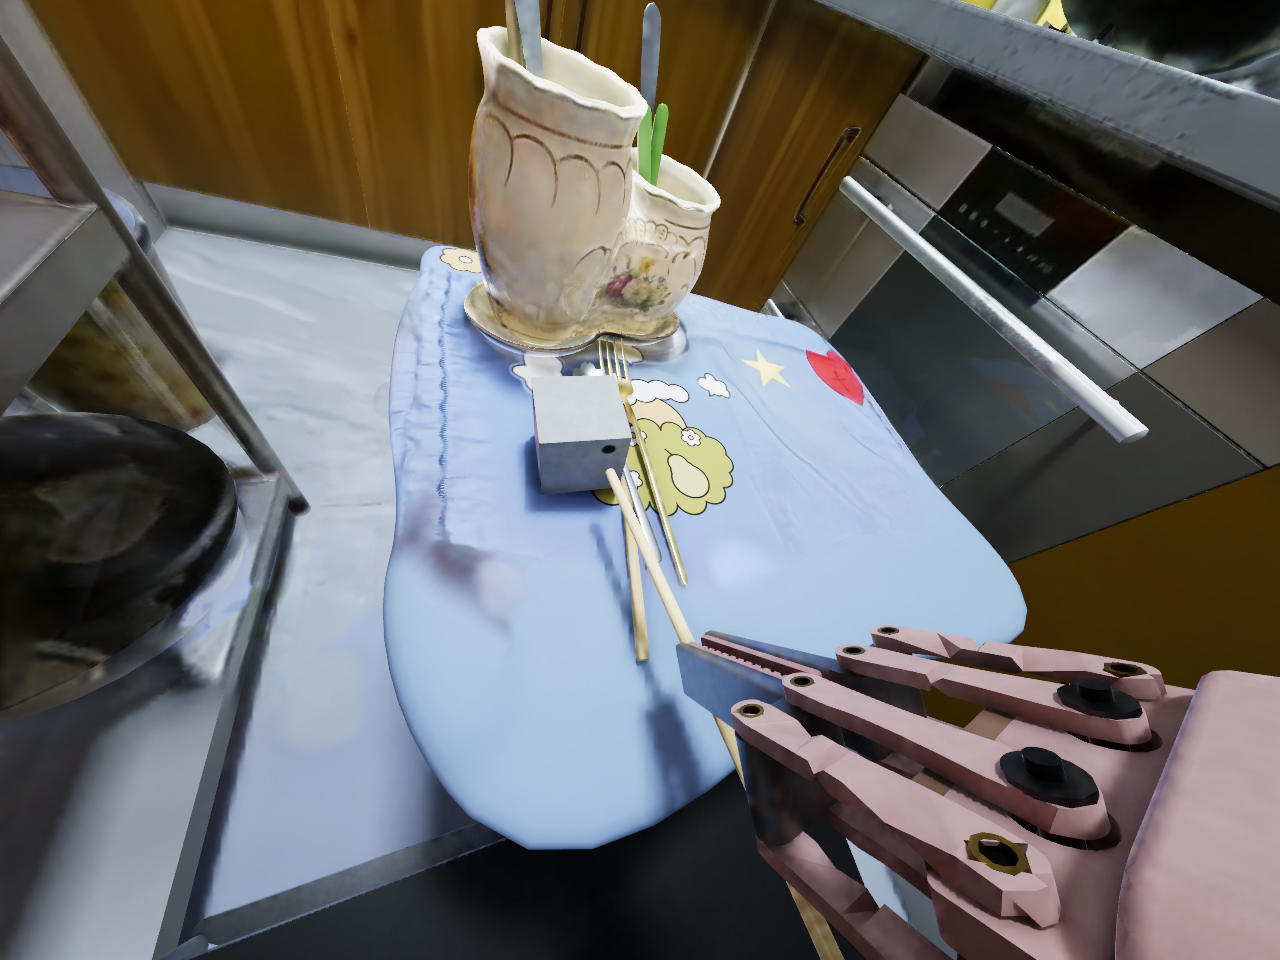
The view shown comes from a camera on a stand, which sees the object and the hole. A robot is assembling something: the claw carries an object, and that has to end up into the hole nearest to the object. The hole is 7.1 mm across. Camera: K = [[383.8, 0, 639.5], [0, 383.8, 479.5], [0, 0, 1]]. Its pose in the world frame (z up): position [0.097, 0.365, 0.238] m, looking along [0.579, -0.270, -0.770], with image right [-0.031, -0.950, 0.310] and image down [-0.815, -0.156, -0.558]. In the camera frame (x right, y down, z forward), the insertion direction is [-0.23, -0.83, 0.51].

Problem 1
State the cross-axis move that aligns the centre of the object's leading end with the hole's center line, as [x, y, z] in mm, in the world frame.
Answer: [0.0, 0.0, 6.2]
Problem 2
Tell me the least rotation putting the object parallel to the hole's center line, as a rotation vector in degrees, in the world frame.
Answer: [1, -3, -9]
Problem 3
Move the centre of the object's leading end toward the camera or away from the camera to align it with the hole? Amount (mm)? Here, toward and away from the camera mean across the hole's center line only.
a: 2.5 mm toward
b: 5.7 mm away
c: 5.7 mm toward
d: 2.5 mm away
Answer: c
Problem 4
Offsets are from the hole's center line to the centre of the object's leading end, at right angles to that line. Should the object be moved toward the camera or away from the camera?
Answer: toward the camera
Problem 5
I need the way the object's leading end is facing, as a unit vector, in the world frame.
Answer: [0.93, 0.36, -0.05]
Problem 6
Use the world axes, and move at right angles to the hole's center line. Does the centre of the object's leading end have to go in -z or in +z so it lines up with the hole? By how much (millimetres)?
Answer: 6.2 mm +z
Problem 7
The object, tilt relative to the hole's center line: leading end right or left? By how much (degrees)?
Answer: 10 deg left
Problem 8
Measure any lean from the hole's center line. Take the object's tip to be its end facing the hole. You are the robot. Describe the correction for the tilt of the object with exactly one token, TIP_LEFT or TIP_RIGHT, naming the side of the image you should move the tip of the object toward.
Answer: TIP_RIGHT
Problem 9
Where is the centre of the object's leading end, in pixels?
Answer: (609, 470)
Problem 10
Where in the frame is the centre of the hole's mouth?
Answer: (608, 449)
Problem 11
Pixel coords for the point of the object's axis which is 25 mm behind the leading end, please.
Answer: (626, 507)
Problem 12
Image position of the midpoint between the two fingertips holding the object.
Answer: (703, 663)
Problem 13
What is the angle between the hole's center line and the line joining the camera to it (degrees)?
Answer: 54
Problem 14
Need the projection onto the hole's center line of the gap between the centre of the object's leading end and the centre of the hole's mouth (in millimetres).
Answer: 10.2
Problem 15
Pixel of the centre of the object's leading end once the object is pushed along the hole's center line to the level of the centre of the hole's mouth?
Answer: (605, 456)
